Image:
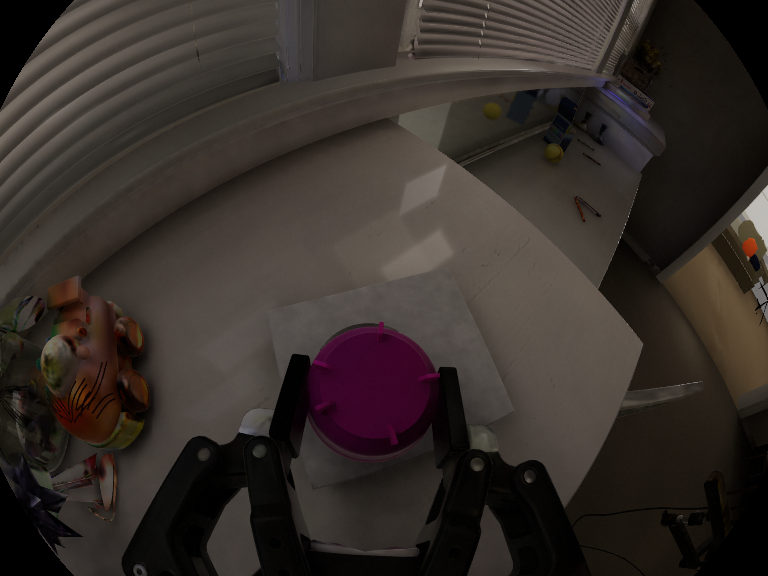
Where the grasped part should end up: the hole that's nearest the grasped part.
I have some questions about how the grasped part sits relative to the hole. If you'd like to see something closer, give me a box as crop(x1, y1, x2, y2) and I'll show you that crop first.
crop(200, 240, 470, 510)
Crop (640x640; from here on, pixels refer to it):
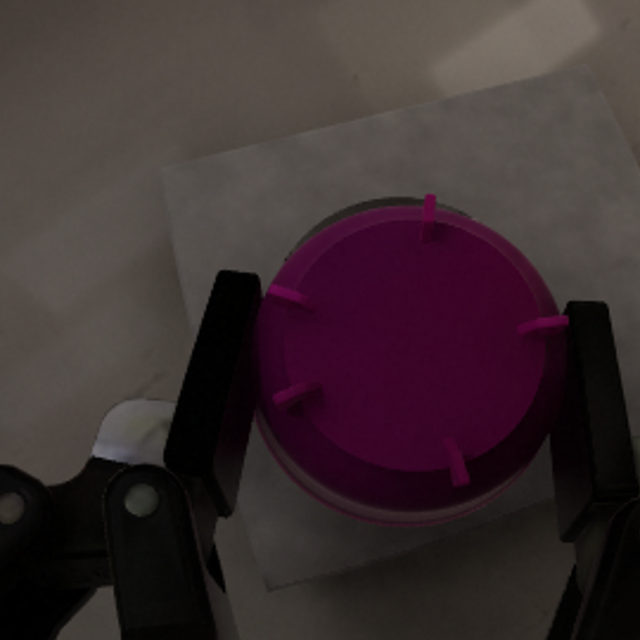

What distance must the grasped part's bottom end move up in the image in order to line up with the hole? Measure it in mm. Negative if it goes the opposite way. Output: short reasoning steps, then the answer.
Leading end at (404, 373), hole at (404, 323)
Gap along the axis ≈ 23.5 mm
Pushed straight in, it lands at (396, 387)
Its miss has a component of 63.6 px down in the image
Scale that way ≈ 4.27 px/mm
Offset = 63.6 / 4.27 = 14.9 mm
So: 14.9

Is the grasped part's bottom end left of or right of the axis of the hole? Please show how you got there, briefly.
Leading end at (404, 373), hole at (404, 323)
Gap along the axis ≈ 23.5 mm
Pushed straight in, it lands at (396, 387)
Its miss has a component of 7.0 px left
Scale that way ≈ 4.4 px/mm
Offset = 7.0 / 4.4 = 1.6 mm
So: left
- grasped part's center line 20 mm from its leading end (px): (410, 354)
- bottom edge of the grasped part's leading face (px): (402, 526)
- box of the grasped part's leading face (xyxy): [248, 230, 555, 526]
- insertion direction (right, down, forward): [-0.12, 0.49, 0.87]
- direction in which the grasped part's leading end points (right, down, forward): [-0.10, 0.51, 0.86]
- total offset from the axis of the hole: 15.0 mm
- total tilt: 2°
